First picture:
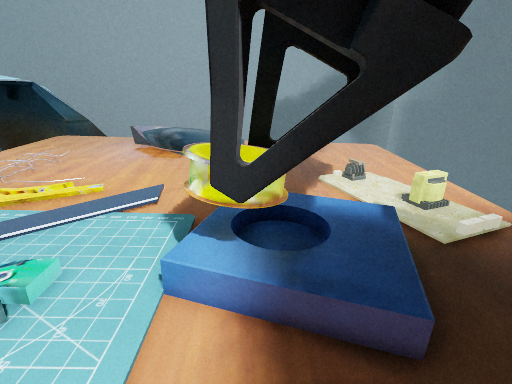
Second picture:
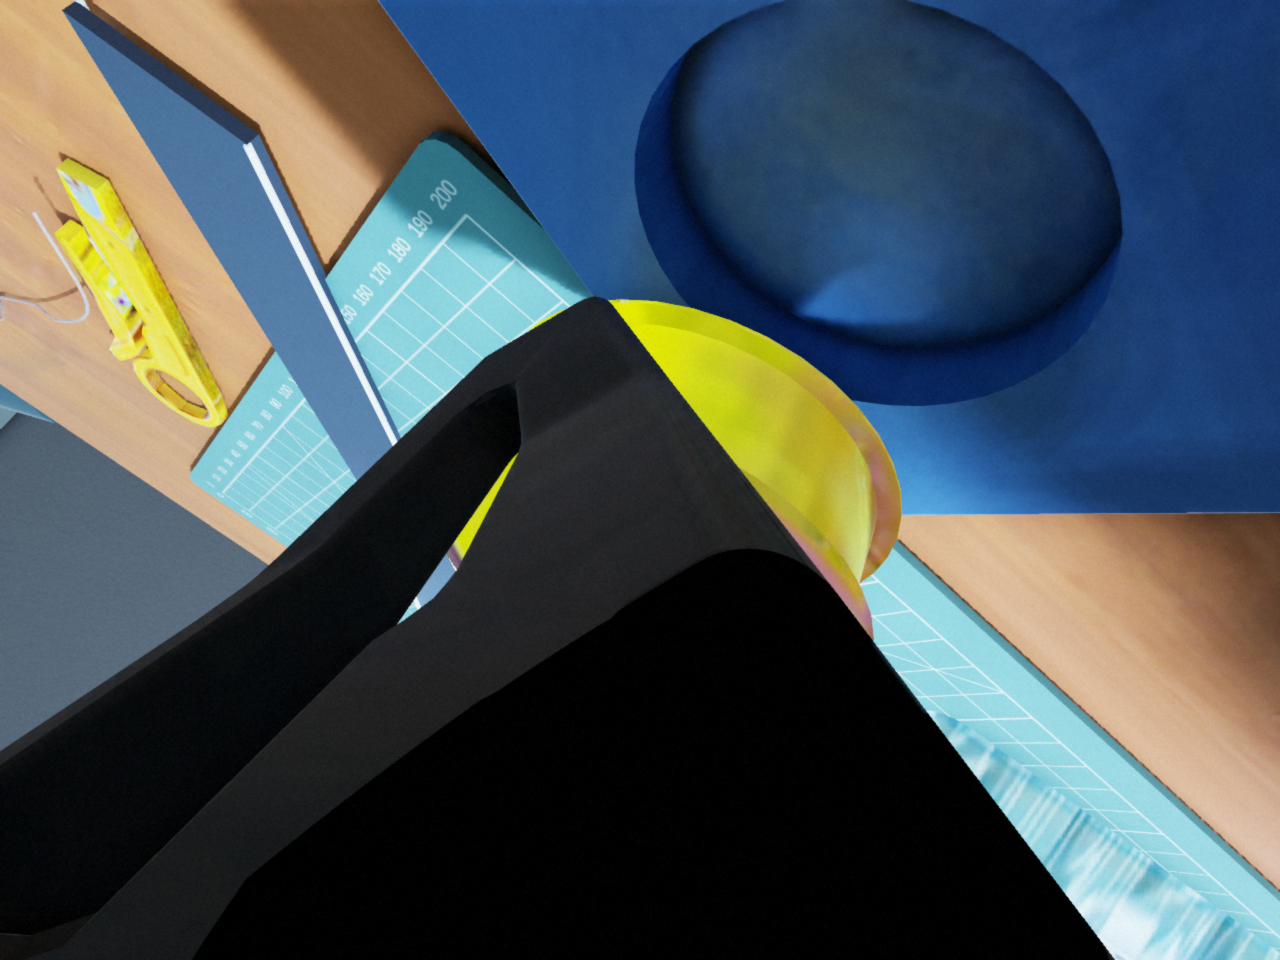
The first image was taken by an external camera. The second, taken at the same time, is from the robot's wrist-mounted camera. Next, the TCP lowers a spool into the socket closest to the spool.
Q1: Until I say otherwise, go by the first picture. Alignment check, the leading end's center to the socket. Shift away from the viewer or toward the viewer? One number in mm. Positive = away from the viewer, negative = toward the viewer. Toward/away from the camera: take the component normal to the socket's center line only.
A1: 6.4
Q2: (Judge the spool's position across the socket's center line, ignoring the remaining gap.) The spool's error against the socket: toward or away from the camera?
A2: Toward
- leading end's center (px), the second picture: (688, 471)
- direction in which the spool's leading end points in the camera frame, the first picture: [-0.11, 0.94, 0.32]
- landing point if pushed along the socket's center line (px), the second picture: (753, 345)
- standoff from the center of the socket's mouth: 21.1 mm
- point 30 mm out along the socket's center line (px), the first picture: (284, 167)
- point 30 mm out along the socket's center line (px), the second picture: (753, 450)
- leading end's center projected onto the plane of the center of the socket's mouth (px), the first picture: (236, 228)
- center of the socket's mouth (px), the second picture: (853, 237)
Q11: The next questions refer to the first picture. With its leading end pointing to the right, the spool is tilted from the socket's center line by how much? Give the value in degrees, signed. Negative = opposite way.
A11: -4.8
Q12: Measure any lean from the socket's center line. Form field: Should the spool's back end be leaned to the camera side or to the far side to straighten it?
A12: The back end should be leaned 1.7° to the camera side.
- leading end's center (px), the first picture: (236, 188)
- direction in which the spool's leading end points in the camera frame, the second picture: [0.38, -0.72, 0.57]
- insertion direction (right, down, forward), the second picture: [0.41, -0.76, 0.50]
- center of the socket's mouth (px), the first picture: (280, 224)
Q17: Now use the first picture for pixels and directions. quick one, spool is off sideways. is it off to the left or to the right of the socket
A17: to the left
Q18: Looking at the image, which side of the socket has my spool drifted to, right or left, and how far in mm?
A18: Left, 22.0 mm
